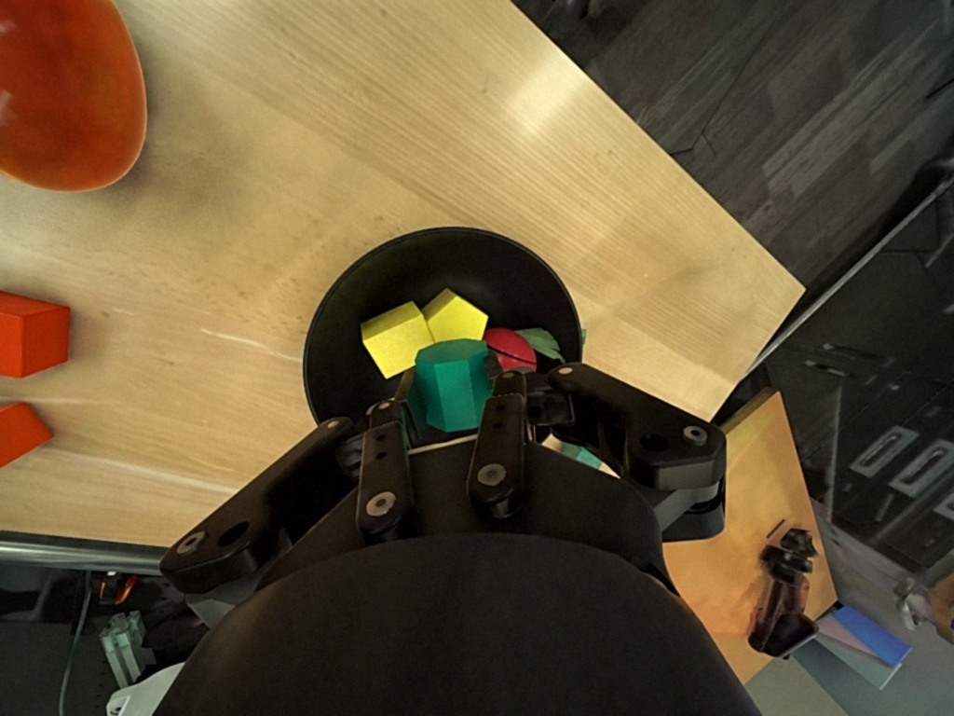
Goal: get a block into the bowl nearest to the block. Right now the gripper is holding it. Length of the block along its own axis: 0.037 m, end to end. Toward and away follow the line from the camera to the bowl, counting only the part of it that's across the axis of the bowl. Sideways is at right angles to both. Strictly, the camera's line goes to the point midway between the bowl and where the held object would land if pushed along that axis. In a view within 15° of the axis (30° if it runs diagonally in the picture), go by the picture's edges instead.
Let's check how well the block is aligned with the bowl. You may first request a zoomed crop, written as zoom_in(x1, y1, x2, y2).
zoom_in(170, 40, 710, 580)
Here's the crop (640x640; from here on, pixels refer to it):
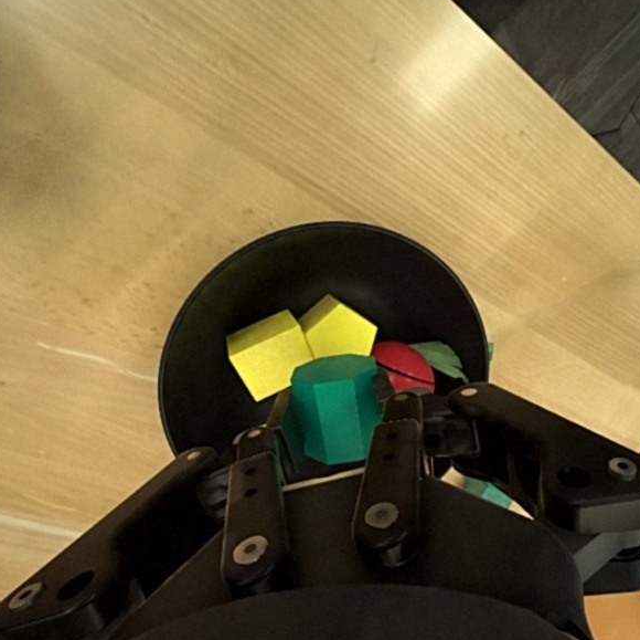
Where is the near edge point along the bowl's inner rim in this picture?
[261, 244]
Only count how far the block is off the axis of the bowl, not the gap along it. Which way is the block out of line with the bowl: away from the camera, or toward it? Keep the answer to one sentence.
It is out of line toward the camera.
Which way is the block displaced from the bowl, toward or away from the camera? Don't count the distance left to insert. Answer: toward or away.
toward
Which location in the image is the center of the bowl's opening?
[341, 399]
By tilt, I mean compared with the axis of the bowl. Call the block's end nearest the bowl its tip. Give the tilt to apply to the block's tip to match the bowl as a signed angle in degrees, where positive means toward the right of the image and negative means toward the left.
-10°
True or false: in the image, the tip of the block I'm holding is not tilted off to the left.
True
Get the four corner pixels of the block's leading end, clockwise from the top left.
[315, 357], [353, 352], [362, 420], [327, 425]
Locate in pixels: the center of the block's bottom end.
[340, 390]
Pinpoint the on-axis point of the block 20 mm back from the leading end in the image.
[340, 406]
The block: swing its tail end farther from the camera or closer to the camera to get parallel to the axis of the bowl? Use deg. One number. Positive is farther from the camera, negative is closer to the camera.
6
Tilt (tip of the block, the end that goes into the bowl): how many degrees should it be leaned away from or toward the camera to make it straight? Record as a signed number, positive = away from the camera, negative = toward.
-6°
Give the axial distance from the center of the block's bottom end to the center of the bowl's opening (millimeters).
4.2
